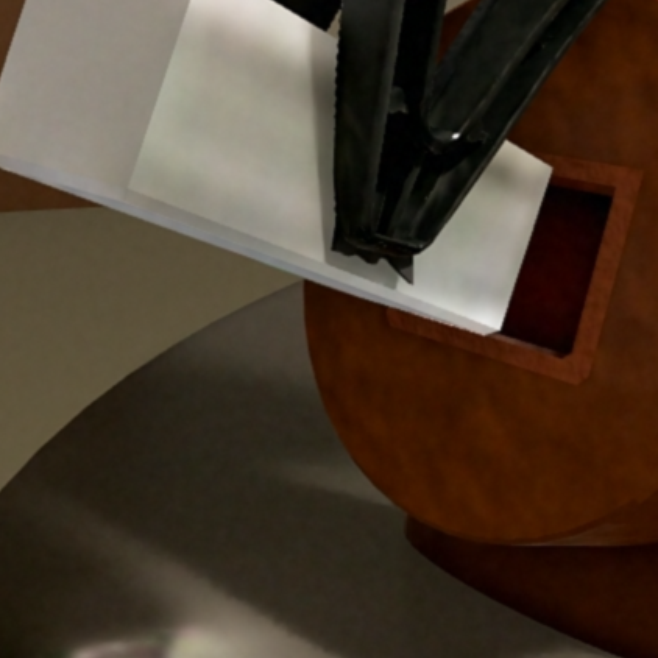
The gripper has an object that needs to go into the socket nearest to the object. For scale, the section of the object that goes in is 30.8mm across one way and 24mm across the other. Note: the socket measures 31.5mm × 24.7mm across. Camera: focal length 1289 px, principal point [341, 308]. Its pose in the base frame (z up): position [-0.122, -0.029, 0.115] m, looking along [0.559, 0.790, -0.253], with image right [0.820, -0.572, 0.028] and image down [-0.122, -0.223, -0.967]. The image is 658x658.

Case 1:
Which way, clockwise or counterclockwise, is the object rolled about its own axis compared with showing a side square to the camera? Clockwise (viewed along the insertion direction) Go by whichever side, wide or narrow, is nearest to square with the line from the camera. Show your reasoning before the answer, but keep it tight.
Across its leading end, its midline runs from [413, 313] to [466, 152]
Square to the camera, that would run from [404, 310] to [475, 154]
So it's rolled about 8° counterclockwise
Final answer: counterclockwise

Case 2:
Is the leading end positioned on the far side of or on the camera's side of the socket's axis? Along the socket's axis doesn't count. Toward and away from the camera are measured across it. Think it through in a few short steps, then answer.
Leading end at [439, 232], socket at [503, 252]
Gap along the axis ≈ 10.7 mm
Pushed straight in, it lands at [485, 245]
Its miss has a component of 19.5 px away from the camera
Scale that way ≈ 5.39 px/mm
Offset = 19.5 / 5.39 = 3.6 mm
Final answer: far side

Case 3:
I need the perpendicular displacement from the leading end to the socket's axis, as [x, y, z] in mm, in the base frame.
[0.4, -3.6, -0.4]

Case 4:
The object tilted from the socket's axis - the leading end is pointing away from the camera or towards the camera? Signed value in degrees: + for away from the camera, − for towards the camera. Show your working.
If it were straight, the object would be seen about 41° from end-on
It's seen about 40° from end-on
Its rear end leans 41 - 40 = 1° towards the camera, so its leading end points away from the camera
Final answer: +1

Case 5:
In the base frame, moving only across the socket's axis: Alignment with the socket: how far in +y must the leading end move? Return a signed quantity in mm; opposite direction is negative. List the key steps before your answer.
Move down in the image ≈ 0.3 mm, along [-0.30, 0.00, -0.96]
Move away from the camera ≈ -3.6 mm, along [-0.14, 0.99, 0.04]
y: 0.3 × 0.0 + -3.6 × 0.99 = -3.6 mm
Final answer: -3.6

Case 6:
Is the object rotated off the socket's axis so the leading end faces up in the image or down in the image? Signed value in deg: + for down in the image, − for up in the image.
+5

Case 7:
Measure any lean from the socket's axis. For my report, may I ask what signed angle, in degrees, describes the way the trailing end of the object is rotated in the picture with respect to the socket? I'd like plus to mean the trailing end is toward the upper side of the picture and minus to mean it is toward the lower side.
+5°

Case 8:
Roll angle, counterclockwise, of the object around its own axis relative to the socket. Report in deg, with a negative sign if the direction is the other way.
0

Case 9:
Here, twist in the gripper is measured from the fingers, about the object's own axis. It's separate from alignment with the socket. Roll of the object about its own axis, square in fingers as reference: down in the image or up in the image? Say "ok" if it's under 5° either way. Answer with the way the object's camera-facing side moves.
ok
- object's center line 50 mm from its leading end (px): [179, 115]
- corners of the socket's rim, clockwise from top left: [445, 155], [616, 186], [569, 361], [404, 311]
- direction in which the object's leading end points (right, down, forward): [0.64, 0.22, 0.73]
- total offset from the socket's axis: 3.6 mm
